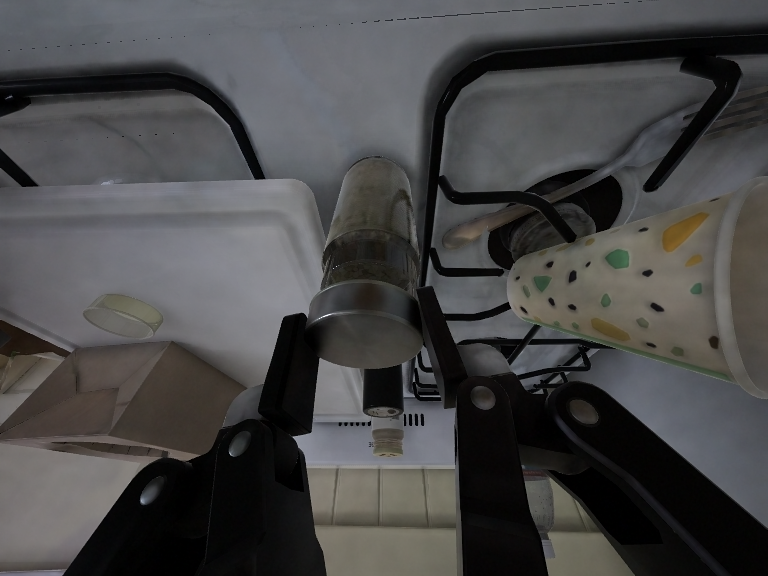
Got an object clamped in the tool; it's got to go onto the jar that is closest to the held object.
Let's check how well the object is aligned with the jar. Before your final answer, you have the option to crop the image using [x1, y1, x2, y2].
[290, 210, 460, 380]
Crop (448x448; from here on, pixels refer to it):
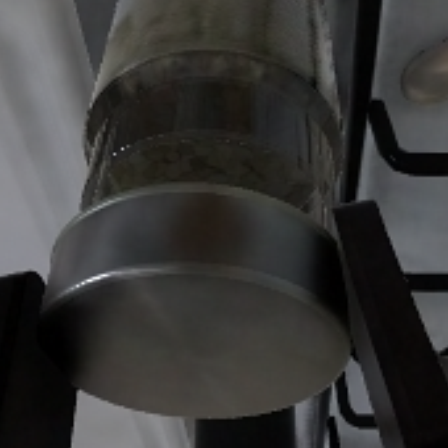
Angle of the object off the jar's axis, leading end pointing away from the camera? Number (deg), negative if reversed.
-1
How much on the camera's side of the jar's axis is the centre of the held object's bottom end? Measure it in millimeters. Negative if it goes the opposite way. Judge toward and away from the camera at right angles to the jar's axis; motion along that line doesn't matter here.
-8
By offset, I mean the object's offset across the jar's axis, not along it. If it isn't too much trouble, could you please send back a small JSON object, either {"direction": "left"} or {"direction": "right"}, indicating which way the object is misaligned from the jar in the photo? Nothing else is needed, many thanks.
{"direction": "left"}
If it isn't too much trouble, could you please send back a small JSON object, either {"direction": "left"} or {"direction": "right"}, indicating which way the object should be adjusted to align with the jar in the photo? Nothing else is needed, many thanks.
{"direction": "right"}
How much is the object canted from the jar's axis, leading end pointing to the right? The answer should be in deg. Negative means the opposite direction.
0
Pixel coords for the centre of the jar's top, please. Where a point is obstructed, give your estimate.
(209, 227)
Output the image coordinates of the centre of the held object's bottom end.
(200, 278)
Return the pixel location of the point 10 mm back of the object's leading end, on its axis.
(196, 335)
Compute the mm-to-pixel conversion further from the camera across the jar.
4.3
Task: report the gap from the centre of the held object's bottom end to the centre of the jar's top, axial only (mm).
4
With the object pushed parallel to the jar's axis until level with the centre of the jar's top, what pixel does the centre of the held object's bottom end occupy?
(202, 259)
